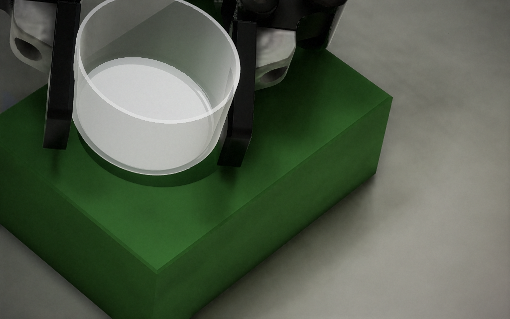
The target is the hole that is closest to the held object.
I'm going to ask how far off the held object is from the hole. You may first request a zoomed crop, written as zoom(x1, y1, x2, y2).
zoom(0, 0, 290, 290)
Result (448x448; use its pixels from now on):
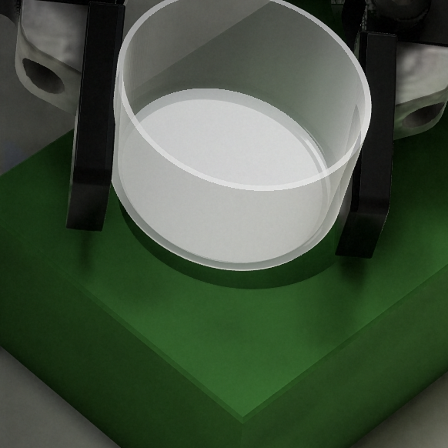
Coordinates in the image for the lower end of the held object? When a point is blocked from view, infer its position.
(223, 180)
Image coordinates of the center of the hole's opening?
(239, 196)
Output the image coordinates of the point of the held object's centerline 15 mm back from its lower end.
(234, 130)
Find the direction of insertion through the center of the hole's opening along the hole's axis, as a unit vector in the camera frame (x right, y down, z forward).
[-0.10, 0.67, 0.74]
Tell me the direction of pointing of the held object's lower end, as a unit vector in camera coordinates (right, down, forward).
[-0.18, 0.59, 0.79]
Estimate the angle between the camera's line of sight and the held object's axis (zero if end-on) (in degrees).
38
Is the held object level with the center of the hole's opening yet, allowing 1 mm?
no
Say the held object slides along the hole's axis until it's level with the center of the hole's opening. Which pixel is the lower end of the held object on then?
(219, 219)
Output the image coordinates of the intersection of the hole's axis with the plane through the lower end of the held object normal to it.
(242, 158)
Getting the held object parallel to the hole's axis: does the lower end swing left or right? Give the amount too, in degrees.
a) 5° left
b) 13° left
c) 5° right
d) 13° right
c
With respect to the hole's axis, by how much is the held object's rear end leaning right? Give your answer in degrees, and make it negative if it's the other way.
+5
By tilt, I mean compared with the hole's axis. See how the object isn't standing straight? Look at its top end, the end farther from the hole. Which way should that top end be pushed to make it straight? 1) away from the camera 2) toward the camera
1
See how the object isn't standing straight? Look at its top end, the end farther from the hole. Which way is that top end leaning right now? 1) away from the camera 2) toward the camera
2
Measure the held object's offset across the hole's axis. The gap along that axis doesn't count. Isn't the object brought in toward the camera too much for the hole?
Yes
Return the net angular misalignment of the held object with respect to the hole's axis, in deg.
7
